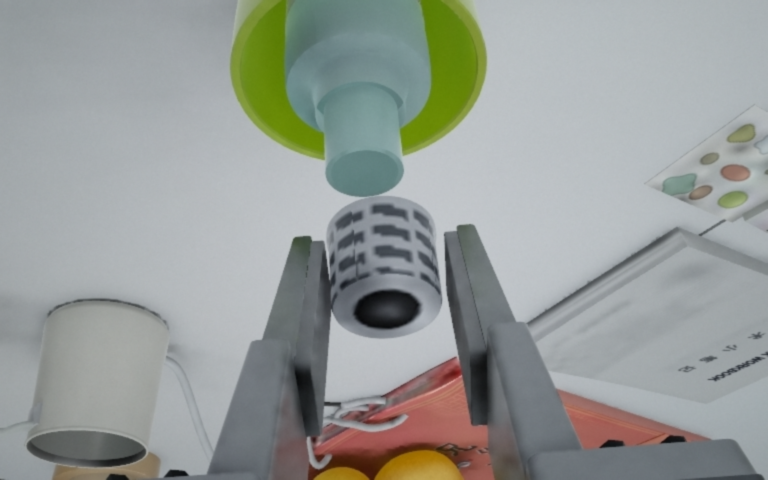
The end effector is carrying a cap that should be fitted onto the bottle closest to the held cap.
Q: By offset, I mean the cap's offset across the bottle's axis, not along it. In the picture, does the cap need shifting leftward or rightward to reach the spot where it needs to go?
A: It needs shifting leftward.
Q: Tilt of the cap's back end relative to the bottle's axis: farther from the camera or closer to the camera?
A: Closer
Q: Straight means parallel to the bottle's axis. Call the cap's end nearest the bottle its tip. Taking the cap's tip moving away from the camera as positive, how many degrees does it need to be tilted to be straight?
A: -7°
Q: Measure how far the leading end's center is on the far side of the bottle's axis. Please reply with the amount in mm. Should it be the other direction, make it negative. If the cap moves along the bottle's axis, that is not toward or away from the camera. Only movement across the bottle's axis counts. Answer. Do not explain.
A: +6.2
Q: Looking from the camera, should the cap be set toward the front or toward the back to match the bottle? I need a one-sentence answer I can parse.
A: It should be set toward the front.
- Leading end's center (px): (381, 234)
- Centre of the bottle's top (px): (364, 173)
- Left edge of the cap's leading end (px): (326, 238)
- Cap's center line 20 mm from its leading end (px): (386, 298)
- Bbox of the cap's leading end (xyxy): [326, 195, 435, 269]
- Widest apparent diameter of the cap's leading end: 110 px
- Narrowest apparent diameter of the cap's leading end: 73 px
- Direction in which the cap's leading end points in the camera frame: [-0.06, -0.75, 0.66]
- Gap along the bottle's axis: 15.0 mm
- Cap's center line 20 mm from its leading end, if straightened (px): (386, 304)
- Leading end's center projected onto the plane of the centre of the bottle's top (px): (377, 187)
